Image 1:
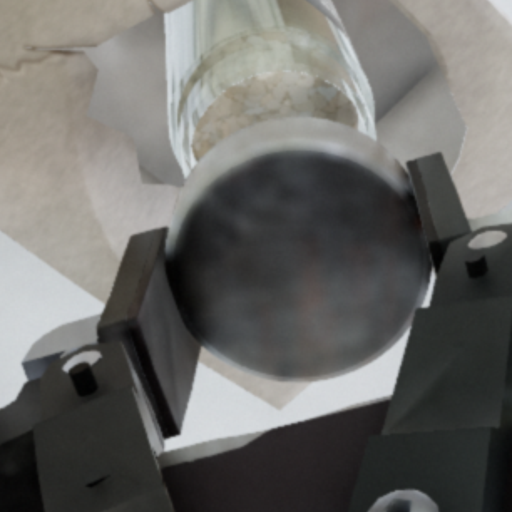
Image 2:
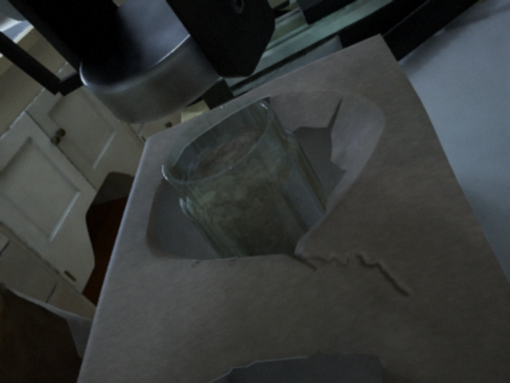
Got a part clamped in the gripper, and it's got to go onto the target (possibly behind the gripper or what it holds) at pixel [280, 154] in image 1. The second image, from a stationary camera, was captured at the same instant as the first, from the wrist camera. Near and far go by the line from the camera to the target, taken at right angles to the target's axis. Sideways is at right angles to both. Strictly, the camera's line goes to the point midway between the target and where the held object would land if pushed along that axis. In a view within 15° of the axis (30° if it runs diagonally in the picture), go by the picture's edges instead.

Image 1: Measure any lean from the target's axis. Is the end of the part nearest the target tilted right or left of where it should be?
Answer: right
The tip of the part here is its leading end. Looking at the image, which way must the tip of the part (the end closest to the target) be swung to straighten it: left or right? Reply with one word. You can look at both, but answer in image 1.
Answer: left
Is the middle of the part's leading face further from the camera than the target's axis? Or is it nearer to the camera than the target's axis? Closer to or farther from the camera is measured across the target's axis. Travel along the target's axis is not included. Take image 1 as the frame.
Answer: further
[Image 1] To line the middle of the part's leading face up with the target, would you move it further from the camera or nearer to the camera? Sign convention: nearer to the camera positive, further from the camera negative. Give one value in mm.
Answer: 2.9
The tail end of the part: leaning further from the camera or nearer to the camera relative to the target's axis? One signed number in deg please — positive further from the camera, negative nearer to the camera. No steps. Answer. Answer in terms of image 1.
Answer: -9.7
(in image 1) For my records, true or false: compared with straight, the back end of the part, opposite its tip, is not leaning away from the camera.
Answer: True
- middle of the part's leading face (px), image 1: [298, 236]
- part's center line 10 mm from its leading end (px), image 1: [298, 260]
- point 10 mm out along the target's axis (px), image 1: [286, 178]
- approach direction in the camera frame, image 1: [-0.15, -0.46, 0.87]
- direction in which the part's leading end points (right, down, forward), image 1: [-0.04, -0.33, 0.94]
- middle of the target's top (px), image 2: [215, 138]
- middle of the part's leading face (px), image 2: [174, 60]
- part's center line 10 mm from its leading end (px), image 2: [152, 32]
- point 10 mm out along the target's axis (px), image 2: [198, 113]
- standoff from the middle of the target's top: 26.0 mm
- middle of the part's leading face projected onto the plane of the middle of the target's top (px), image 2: [221, 132]
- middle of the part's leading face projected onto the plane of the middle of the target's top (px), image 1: [282, 167]
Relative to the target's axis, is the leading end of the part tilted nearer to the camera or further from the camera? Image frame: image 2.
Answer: further
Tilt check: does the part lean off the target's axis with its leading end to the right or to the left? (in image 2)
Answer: right
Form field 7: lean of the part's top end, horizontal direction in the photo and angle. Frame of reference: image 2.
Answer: Left, 5.0°
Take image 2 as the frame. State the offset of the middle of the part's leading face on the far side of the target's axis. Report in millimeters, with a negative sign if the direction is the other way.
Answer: 1.4
